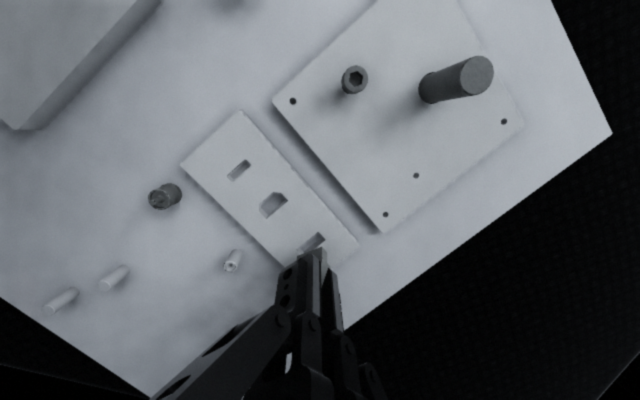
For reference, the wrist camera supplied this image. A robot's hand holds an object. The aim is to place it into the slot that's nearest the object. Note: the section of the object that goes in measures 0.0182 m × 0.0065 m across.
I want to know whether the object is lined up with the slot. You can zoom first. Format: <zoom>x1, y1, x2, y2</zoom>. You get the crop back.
<zoom>250, 200, 350, 300</zoom>
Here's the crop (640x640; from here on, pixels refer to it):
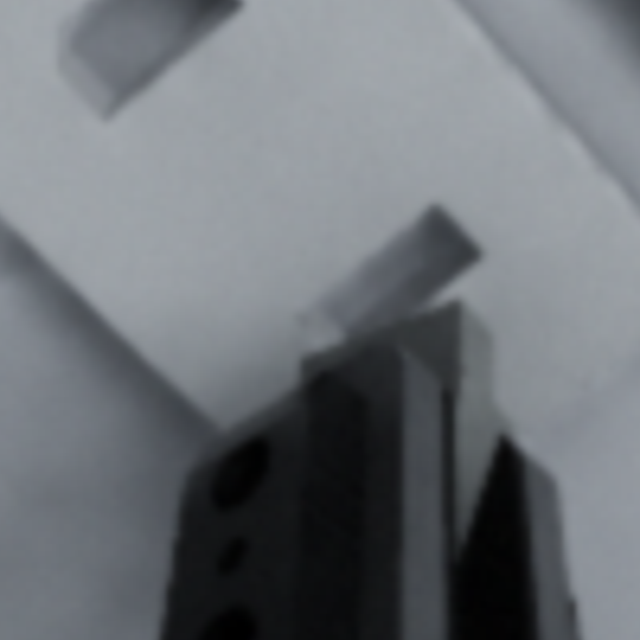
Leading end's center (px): (396, 348)
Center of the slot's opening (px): (388, 288)
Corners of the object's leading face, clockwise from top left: (300, 358), (462, 297), (494, 338), (334, 397)
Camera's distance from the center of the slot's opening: 17.5 cm
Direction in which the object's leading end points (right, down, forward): [0.02, -0.59, 0.81]
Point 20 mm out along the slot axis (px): (395, 383)
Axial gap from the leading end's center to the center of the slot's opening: 10.2 mm
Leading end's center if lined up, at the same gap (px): (391, 334)

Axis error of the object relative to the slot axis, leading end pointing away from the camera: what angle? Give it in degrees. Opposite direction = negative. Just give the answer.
-20

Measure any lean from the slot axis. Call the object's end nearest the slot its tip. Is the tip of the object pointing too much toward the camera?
Yes

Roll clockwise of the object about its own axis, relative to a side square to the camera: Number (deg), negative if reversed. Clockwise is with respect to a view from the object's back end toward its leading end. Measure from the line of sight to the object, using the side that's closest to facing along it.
-33

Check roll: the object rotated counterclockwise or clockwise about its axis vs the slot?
Clockwise
